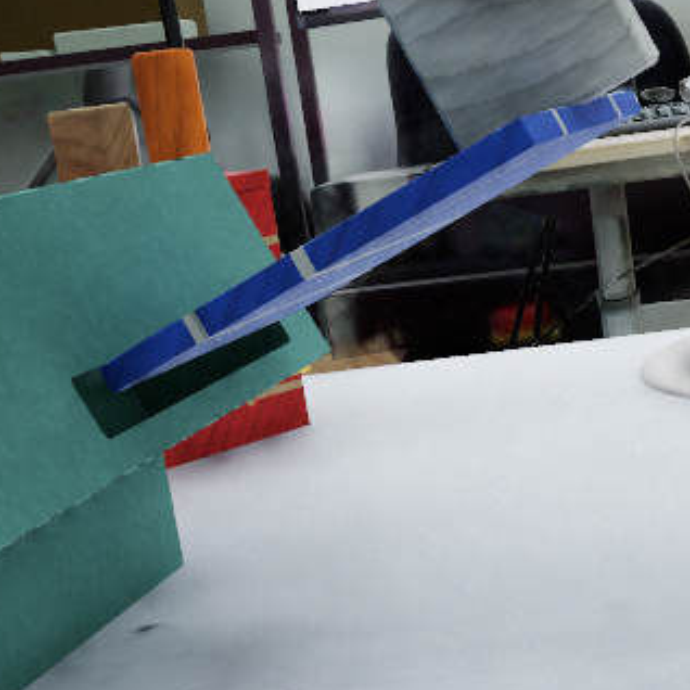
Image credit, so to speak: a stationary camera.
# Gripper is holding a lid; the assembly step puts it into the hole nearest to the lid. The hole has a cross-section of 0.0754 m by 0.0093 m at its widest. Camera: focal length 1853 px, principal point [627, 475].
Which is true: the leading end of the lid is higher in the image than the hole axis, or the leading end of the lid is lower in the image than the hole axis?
higher
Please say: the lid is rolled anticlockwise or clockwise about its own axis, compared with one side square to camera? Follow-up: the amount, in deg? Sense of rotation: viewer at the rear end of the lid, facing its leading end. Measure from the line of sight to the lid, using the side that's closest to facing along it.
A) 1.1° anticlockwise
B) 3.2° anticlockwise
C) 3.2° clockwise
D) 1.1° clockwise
C
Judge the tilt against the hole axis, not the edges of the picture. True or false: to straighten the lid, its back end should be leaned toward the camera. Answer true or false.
false
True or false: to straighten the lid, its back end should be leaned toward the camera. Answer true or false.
false
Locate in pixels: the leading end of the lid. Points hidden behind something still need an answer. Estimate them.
[206, 338]
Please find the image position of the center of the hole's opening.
[195, 357]
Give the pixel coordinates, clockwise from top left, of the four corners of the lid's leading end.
[94, 369], [282, 292], [294, 313], [110, 395]
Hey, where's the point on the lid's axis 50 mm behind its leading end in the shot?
[483, 175]
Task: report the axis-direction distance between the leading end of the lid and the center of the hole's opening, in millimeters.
3.5 mm
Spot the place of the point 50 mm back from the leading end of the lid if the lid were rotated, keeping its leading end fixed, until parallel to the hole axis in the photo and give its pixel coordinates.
[485, 170]
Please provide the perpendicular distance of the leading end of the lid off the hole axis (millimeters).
1.7 mm
